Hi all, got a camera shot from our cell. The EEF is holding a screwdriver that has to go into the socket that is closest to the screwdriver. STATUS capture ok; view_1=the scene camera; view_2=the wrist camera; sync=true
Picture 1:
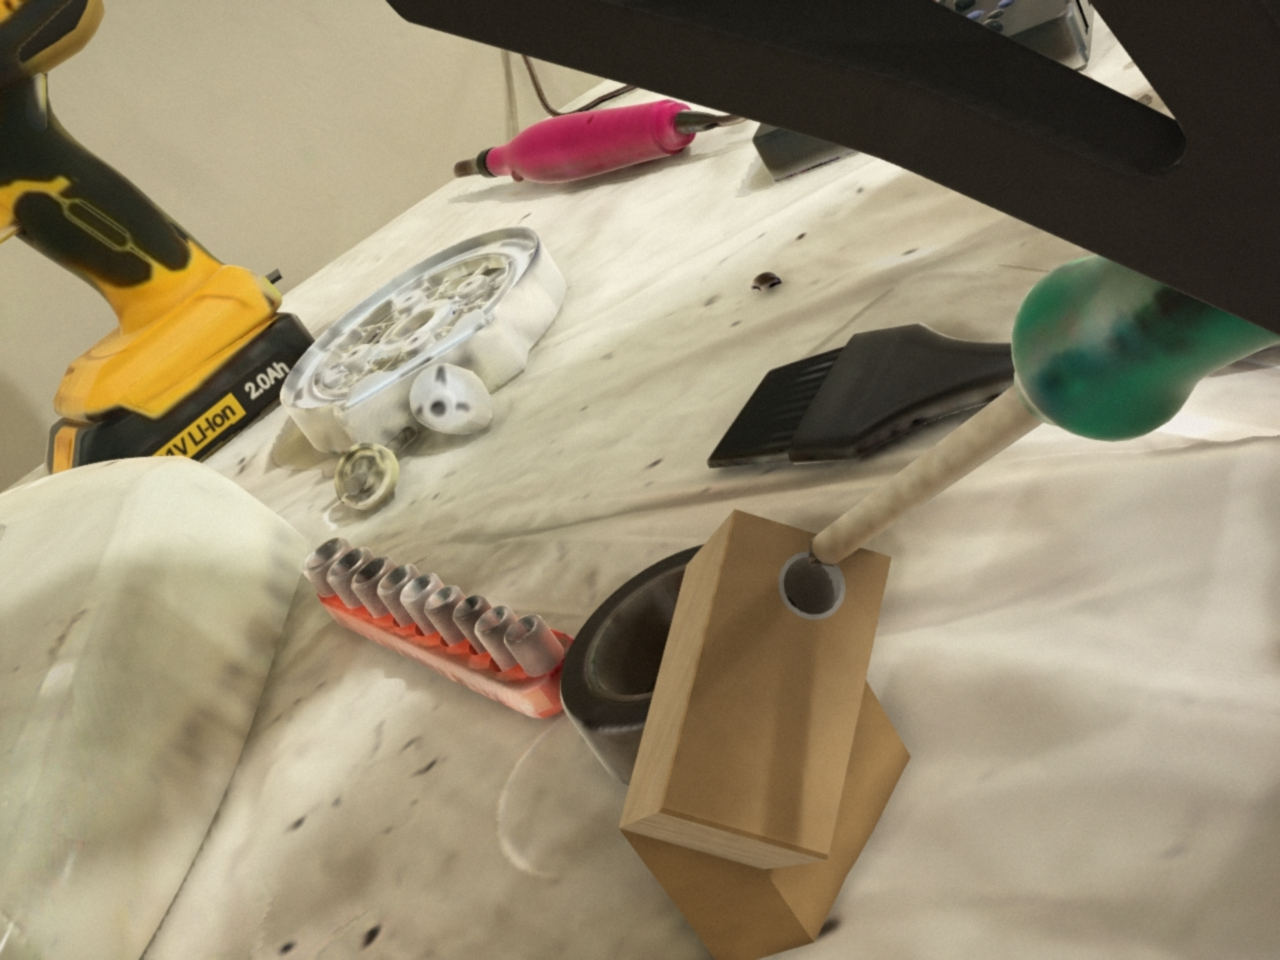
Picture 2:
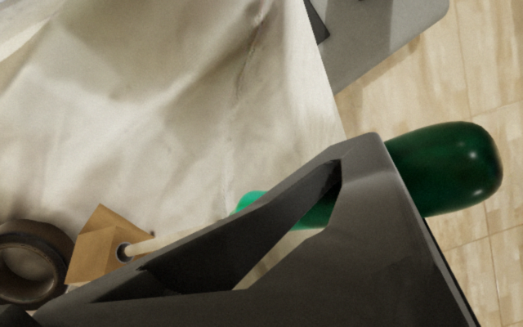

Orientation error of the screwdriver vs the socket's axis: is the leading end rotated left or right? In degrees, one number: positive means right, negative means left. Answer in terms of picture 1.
-3

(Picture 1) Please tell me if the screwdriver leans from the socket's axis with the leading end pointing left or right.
Left

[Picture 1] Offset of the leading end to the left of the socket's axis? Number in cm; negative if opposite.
0.03

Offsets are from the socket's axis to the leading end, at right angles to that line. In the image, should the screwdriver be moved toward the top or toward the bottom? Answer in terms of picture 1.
Bottom

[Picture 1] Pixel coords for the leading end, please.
(812, 559)

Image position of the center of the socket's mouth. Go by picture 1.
(812, 585)

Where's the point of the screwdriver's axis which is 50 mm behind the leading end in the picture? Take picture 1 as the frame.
(959, 455)

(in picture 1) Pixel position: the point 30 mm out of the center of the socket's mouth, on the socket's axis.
(879, 532)

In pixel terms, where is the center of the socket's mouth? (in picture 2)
(125, 252)

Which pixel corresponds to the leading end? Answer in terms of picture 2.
(120, 253)

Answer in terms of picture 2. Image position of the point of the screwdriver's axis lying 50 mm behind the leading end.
(194, 233)

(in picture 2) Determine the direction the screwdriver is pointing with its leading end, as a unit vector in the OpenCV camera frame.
[-0.76, 0.28, 0.59]

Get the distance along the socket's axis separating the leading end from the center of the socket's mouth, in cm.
0.18 cm

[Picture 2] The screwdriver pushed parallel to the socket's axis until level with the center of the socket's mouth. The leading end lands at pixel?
(118, 253)

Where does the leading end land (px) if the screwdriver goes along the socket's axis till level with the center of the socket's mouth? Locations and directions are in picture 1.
(809, 562)
